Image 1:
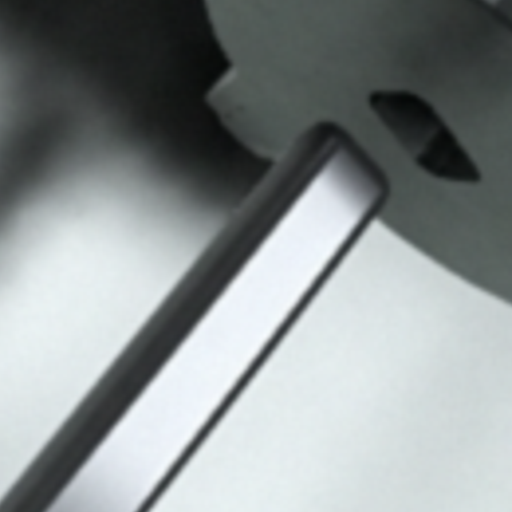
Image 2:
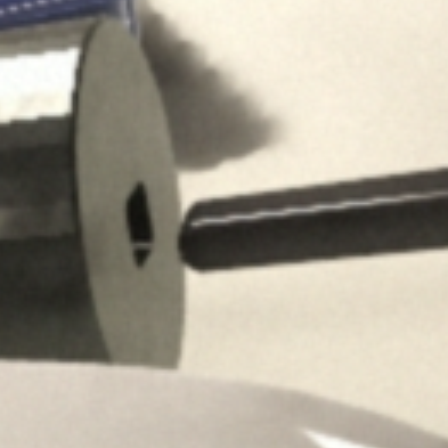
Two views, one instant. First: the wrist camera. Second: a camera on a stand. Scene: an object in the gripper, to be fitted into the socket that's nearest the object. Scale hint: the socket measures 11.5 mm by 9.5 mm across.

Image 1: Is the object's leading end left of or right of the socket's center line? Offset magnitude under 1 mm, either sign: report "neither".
left

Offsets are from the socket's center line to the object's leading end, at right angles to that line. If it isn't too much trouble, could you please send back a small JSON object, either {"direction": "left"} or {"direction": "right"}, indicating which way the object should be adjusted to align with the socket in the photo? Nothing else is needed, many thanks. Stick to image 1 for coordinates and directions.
{"direction": "right"}
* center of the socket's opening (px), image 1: (423, 136)
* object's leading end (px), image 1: (357, 149)
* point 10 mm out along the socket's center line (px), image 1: (367, 206)
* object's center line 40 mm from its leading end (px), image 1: (102, 467)
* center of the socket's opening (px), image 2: (140, 224)
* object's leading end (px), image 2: (181, 238)
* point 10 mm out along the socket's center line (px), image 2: (211, 218)
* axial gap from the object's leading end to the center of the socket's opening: 6.4 mm
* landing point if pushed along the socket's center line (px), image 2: (135, 242)
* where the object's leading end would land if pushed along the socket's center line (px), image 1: (393, 105)

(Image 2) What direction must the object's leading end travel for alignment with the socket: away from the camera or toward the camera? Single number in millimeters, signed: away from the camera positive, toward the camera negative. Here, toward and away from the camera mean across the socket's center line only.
3.4

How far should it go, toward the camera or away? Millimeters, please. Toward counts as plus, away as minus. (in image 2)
-3.4 mm
